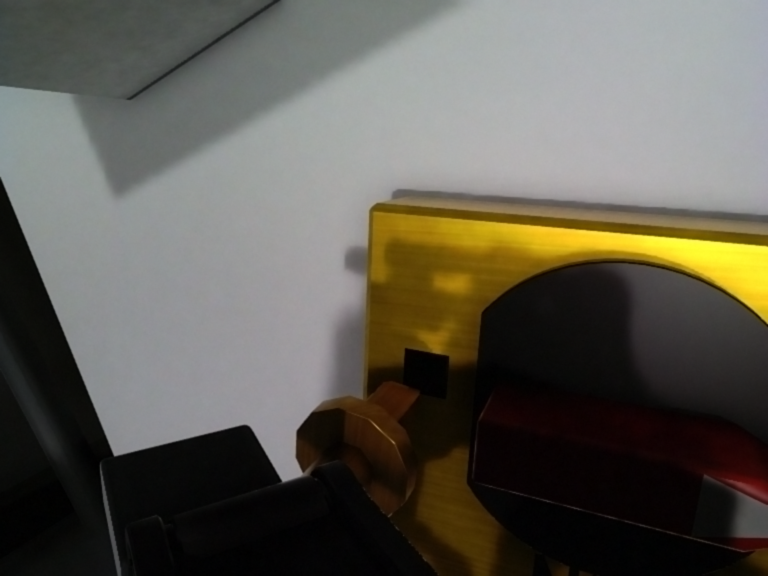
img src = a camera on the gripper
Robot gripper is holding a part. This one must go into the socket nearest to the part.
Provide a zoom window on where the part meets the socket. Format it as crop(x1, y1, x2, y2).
crop(330, 350, 500, 520)
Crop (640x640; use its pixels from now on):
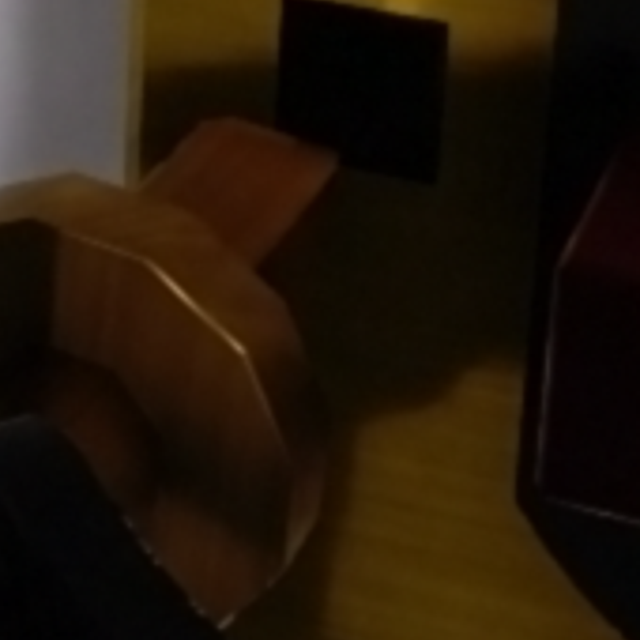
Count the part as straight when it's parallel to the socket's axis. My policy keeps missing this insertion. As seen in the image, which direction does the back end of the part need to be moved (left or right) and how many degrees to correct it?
Right, 3 degrees
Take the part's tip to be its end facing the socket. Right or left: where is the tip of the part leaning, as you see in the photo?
right
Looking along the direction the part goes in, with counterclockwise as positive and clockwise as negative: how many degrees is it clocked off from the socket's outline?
-6°
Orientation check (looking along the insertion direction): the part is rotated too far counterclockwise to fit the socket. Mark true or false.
False
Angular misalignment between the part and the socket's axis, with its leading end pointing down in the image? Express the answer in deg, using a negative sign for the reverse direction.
-6
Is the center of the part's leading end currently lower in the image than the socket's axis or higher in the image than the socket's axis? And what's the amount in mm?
0 mm
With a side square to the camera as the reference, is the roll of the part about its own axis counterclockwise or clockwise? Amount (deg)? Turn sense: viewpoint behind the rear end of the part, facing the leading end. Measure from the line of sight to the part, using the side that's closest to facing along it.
Counterclockwise, 27°
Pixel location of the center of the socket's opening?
(359, 88)
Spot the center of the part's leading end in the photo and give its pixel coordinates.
(279, 181)
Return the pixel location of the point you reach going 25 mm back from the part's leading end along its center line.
(88, 414)
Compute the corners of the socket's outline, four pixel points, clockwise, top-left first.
(289, 1), (440, 28), (429, 176), (281, 146)
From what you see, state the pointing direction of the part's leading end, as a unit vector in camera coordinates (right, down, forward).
[0.42, -0.31, 0.85]
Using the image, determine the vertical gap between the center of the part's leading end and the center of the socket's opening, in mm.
15 mm
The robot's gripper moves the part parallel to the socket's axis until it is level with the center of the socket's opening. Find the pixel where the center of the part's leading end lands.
(356, 92)
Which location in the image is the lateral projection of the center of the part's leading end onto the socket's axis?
(282, 177)
